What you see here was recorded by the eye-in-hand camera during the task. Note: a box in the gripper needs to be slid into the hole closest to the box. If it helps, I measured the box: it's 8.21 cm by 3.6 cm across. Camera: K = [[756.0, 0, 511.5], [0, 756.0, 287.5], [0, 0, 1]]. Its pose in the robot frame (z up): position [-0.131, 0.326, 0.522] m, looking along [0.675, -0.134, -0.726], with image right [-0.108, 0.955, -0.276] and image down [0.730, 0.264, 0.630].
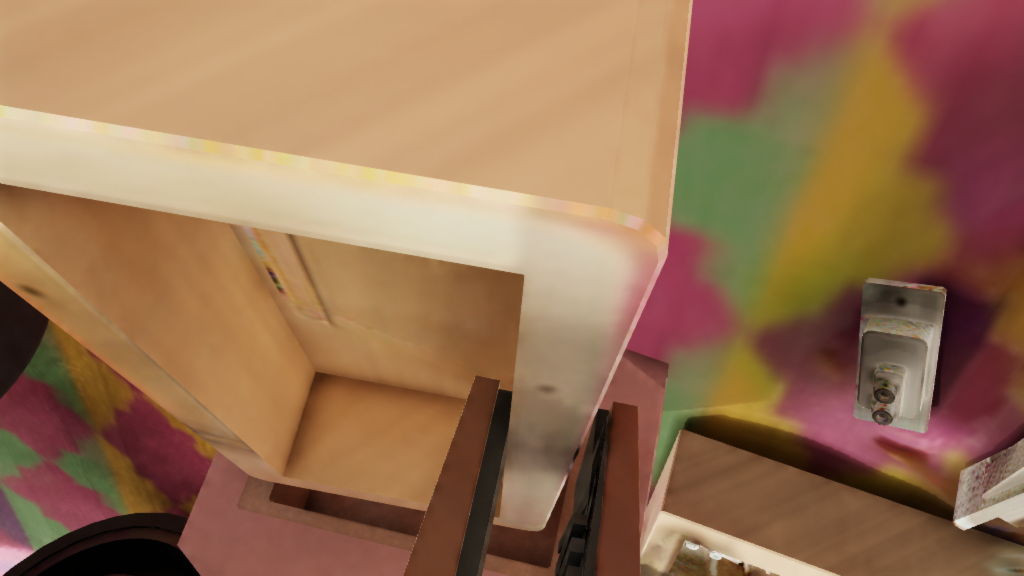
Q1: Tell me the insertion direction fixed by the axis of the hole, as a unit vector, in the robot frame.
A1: [0.92, 0.12, -0.38]
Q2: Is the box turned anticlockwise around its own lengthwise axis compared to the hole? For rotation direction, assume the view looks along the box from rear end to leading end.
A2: yes
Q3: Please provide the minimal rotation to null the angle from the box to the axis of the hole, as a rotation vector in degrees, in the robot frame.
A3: [3, 1, 8]
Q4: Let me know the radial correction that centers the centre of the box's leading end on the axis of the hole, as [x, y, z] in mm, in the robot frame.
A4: [0.9, 2.0, 2.9]
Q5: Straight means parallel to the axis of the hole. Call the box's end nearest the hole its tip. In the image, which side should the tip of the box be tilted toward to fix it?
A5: Right
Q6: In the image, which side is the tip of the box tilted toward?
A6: Left
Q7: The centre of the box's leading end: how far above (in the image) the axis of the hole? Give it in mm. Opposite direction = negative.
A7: +3
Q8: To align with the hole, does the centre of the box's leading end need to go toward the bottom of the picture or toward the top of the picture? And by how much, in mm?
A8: down, 3 mm
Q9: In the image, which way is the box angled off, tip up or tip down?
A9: Tip up
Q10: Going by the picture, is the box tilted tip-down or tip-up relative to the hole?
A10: tip-up
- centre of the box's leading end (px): (410, 442)
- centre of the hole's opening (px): (422, 465)
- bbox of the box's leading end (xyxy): [259, 360, 554, 532]
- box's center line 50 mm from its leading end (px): (391, 385)
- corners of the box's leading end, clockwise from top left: (298, 360), (554, 407), (534, 532), (259, 479)
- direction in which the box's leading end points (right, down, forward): [-0.03, 0.44, 0.90]
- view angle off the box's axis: 16 degrees
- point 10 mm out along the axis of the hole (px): (415, 456)
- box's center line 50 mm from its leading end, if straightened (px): (359, 379)
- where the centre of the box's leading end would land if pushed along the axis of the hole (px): (420, 454)
